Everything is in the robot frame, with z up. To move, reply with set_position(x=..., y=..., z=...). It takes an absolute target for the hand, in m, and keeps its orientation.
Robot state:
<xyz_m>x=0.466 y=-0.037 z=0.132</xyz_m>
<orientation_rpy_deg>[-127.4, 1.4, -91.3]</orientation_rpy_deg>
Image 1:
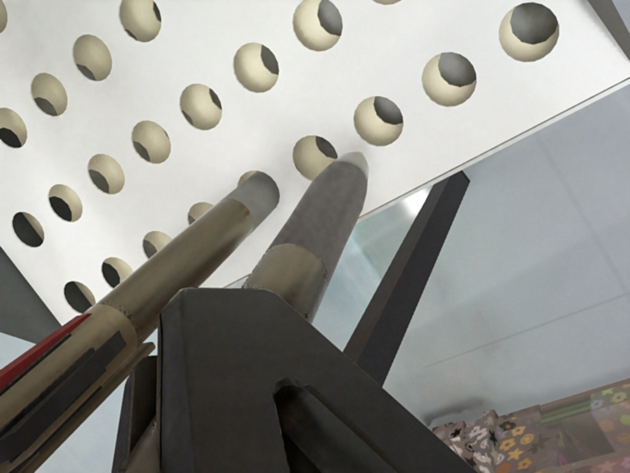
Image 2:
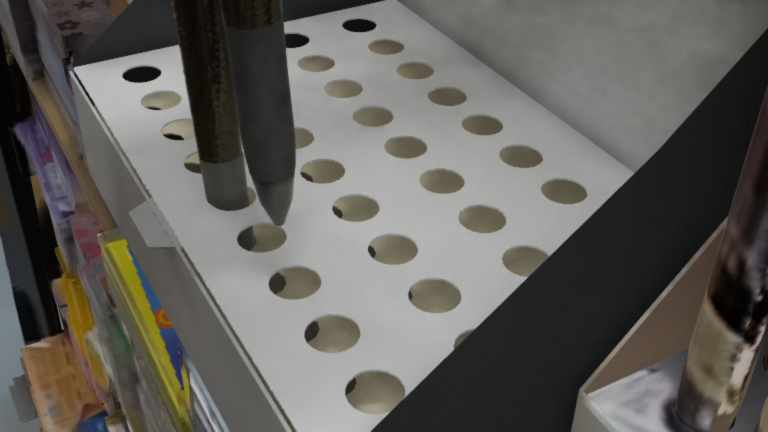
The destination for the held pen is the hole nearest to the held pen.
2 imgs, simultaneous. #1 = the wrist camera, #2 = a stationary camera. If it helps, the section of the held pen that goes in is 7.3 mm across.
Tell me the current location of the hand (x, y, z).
x=0.466 y=-0.037 z=0.132
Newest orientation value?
[-127.4, 1.4, -91.3]
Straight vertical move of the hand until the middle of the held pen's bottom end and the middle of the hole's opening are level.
set_position(x=0.466, y=-0.037, z=0.115)
